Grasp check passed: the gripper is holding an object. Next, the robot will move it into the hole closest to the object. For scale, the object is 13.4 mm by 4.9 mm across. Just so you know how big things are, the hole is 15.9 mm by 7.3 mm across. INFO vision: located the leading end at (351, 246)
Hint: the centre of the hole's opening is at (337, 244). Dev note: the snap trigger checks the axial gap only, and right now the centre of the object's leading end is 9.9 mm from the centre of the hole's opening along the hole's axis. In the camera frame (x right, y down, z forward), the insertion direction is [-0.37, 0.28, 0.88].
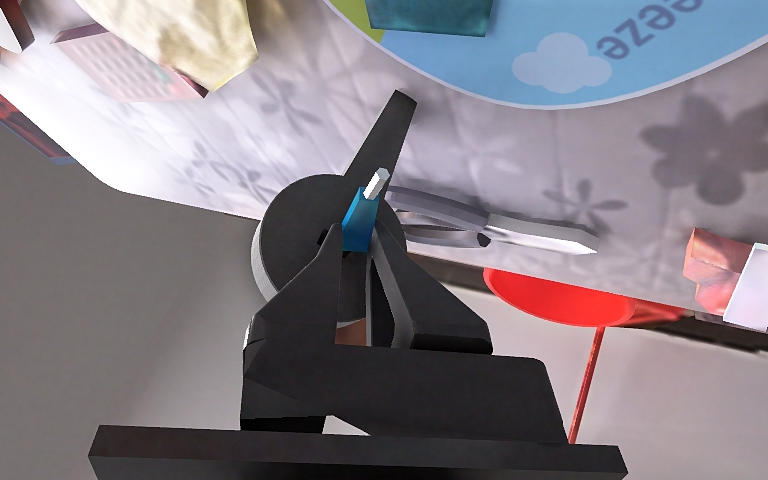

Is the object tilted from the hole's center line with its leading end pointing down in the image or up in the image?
Down

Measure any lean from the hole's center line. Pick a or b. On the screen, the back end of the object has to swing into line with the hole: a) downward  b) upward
a

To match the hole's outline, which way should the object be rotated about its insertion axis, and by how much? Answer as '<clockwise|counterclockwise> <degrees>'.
clockwise 17

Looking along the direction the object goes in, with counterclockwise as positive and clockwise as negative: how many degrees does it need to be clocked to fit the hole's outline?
-17°

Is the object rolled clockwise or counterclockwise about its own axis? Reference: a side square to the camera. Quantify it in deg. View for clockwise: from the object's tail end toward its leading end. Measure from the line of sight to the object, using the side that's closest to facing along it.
14° counterclockwise

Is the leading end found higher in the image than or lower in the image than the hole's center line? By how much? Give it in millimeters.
3.1 mm lower

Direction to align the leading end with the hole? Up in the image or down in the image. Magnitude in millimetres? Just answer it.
3.1 mm up

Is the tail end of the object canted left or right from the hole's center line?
Left

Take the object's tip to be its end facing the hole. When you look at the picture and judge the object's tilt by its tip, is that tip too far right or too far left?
The tip is too far right.
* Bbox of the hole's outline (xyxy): [316, 228, 358, 261]
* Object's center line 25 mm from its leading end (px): (362, 216)
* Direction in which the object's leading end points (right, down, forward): [-0.21, 0.43, 0.88]
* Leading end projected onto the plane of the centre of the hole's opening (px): (343, 252)
